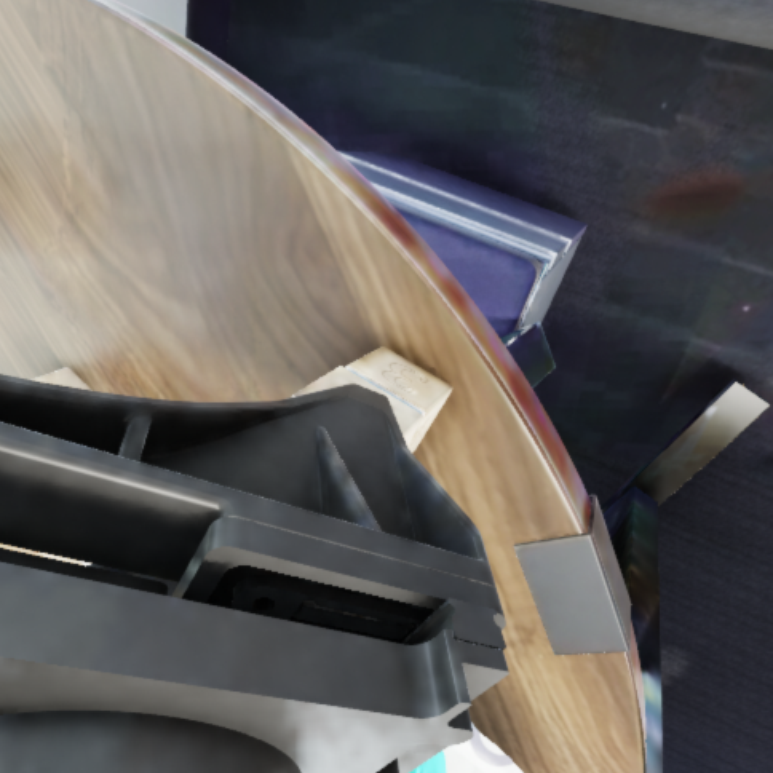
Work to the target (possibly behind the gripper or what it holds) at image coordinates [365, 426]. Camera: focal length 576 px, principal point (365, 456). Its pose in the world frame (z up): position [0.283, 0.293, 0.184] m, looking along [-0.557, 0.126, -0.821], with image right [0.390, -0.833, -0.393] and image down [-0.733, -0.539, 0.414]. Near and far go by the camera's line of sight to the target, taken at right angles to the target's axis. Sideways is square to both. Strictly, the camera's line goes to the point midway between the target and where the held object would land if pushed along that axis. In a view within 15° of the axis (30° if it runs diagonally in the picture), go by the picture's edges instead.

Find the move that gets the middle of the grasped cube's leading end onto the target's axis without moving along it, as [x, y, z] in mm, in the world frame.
[-0.2, -0.2, 0.0]
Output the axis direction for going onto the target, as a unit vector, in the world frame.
[0.00, 0.00, -1.00]
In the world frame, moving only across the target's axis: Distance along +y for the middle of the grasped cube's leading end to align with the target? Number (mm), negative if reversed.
0
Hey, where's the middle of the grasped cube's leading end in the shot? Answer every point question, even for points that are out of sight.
(364, 426)
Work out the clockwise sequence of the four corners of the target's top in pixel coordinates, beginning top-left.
(345, 366), (422, 414), (383, 482), (313, 437)
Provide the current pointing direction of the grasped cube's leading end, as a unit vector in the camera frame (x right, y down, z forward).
[0.39, -0.44, 0.81]
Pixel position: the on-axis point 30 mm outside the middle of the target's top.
(322, 467)
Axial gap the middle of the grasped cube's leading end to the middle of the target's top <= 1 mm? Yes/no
Yes
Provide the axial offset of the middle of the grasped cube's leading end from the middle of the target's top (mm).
1
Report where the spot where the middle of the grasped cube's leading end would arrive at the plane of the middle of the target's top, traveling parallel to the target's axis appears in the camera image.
(364, 425)
